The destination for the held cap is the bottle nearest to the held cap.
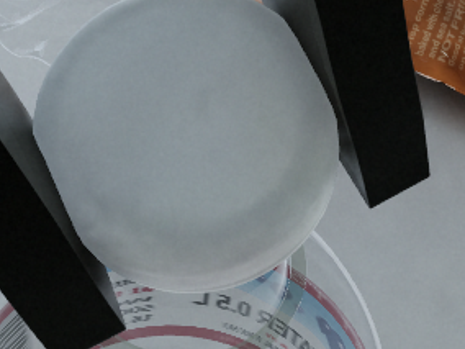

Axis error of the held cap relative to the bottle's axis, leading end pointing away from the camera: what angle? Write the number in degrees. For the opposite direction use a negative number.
20
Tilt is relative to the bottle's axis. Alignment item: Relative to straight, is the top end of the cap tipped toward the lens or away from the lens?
The top end is tipped 20° toward the lens.
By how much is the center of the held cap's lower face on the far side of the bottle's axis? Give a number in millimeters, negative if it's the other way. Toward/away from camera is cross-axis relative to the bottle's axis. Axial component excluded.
0.1
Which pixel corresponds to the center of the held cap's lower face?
(197, 152)
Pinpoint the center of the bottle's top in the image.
(191, 215)
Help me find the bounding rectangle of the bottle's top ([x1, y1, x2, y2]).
[85, 132, 294, 308]
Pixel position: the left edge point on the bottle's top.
(84, 209)
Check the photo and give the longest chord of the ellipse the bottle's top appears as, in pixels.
209
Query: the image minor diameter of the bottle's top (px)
175
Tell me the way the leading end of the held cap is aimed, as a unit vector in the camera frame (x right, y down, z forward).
[-0.06, 0.28, 0.96]
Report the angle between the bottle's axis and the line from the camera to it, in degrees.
31
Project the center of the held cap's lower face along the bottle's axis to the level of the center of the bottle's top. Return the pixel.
(192, 215)
